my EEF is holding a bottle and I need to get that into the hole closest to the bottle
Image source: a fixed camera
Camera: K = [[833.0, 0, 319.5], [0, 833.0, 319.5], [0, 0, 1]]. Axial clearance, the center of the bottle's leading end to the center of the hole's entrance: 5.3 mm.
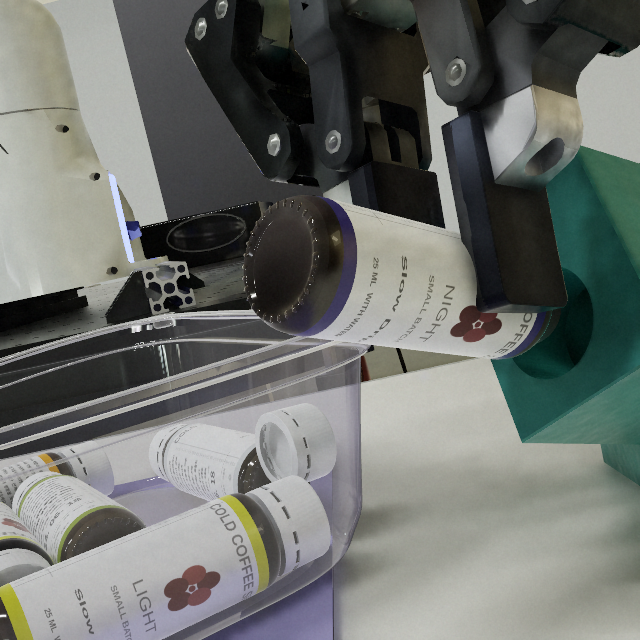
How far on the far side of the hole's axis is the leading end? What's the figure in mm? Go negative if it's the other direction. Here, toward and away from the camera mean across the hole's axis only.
0.4

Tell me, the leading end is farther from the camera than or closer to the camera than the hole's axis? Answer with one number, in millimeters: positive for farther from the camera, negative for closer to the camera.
0.4

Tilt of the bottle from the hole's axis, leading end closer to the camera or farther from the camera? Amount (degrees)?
farther, 7 deg

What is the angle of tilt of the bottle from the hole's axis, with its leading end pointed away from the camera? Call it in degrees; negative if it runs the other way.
7

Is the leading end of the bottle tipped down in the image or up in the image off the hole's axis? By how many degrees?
down, 2 deg

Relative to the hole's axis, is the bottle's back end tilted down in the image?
no

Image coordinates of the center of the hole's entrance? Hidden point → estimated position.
(546, 322)

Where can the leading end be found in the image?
(530, 308)

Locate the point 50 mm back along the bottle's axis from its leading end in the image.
(365, 277)

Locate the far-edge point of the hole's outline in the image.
(505, 316)

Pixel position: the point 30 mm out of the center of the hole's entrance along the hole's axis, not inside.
(445, 309)

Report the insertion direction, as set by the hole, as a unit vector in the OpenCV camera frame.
[0.83, 0.09, 0.55]

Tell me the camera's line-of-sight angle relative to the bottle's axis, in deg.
36 deg

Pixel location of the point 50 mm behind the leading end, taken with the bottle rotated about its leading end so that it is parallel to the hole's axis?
(345, 282)

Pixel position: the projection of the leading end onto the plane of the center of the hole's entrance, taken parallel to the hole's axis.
(546, 310)
